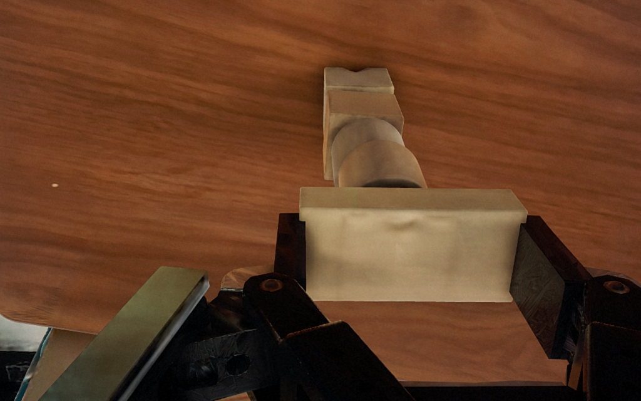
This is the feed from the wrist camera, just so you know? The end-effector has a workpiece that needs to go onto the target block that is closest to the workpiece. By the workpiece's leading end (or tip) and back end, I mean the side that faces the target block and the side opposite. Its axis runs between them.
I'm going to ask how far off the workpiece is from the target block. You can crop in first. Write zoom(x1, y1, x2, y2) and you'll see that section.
zoom(240, 51, 590, 401)
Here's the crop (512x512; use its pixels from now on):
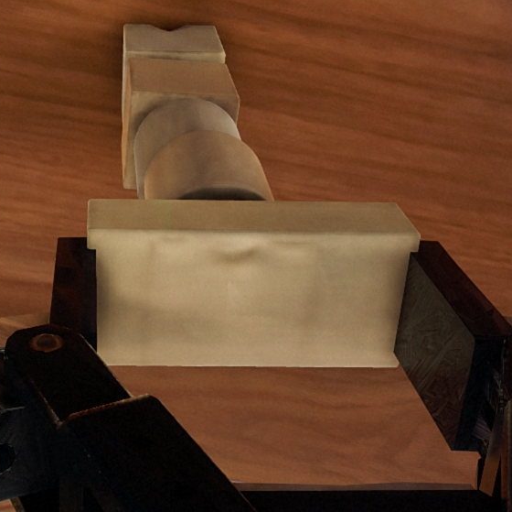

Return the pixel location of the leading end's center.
(237, 265)

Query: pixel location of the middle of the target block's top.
(217, 247)

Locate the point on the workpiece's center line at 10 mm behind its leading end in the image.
(244, 288)

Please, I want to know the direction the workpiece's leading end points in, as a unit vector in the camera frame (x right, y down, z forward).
[-0.02, -0.40, 0.92]

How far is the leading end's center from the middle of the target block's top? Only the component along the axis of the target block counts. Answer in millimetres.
8.3 mm

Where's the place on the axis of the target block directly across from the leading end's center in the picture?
(222, 268)

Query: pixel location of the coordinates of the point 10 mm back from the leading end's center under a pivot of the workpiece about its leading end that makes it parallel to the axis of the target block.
(244, 292)

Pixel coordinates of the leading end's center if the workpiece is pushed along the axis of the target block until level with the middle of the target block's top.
(232, 244)

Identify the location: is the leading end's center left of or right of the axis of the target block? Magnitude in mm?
3.0 mm right

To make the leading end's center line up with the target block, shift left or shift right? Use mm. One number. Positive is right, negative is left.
-3.0

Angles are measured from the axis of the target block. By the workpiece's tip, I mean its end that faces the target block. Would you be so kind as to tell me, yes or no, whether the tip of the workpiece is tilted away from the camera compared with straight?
Yes

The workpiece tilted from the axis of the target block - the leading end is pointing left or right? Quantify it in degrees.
1° left

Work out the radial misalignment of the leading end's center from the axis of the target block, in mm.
3.0
